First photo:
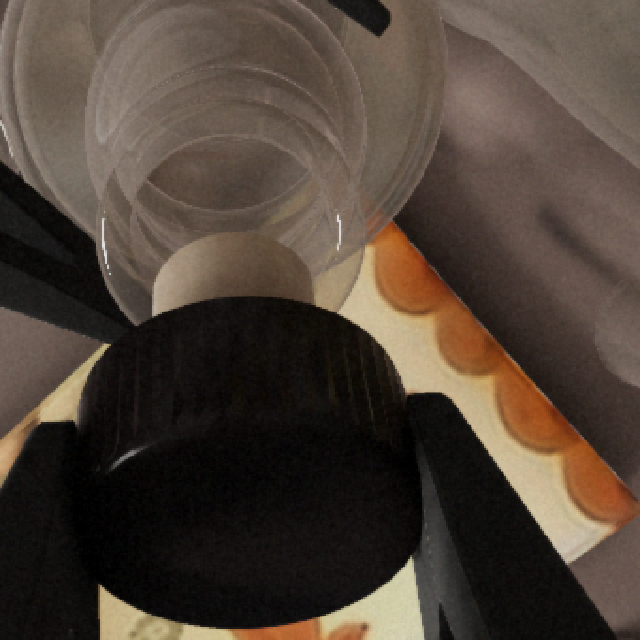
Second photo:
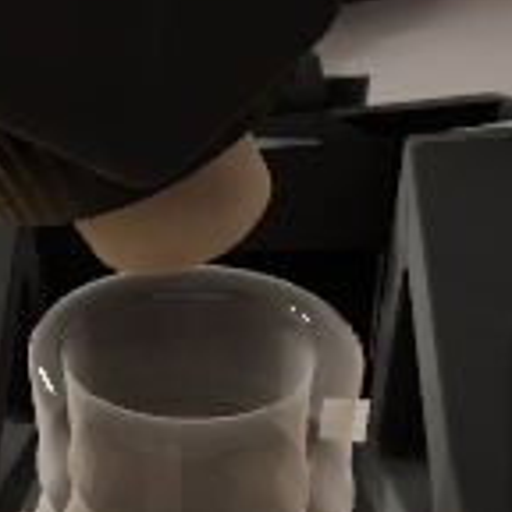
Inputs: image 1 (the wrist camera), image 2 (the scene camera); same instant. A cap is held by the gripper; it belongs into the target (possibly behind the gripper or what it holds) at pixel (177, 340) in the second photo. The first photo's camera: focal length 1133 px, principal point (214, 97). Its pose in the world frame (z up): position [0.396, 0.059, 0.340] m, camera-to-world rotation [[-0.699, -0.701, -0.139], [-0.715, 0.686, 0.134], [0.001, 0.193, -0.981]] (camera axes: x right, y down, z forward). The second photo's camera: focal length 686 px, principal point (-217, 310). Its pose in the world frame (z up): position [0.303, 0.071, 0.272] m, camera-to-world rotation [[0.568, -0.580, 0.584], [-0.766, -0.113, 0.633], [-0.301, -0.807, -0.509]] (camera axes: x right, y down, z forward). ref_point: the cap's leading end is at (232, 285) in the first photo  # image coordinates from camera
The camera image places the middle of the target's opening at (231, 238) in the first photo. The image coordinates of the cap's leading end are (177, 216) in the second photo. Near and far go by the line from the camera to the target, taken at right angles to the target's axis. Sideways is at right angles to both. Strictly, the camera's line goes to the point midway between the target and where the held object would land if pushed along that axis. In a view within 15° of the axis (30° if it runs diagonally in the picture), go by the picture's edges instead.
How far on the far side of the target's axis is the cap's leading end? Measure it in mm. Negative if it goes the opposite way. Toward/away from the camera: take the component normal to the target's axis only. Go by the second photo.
0.1
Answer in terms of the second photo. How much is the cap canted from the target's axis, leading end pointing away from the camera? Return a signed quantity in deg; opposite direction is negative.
16
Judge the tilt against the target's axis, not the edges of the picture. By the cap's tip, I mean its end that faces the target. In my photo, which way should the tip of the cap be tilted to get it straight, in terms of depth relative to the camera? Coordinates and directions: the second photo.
Toward the camera
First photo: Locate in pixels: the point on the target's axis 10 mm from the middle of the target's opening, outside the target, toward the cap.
(232, 269)
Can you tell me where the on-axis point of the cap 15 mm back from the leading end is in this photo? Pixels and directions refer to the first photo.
(241, 408)
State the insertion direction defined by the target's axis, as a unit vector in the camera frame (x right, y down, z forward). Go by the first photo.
[0.00, -0.19, 0.98]
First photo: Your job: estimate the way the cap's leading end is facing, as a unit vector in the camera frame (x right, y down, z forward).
[-0.04, -0.58, 0.82]
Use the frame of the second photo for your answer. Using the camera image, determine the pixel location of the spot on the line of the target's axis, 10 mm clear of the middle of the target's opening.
(177, 260)
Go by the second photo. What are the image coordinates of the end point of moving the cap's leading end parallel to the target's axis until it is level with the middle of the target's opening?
(178, 340)
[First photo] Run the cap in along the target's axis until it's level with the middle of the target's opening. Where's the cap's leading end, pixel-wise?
(230, 237)
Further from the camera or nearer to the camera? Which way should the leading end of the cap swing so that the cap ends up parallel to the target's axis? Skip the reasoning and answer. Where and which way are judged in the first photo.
further
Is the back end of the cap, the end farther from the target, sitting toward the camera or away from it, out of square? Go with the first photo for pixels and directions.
Away from it
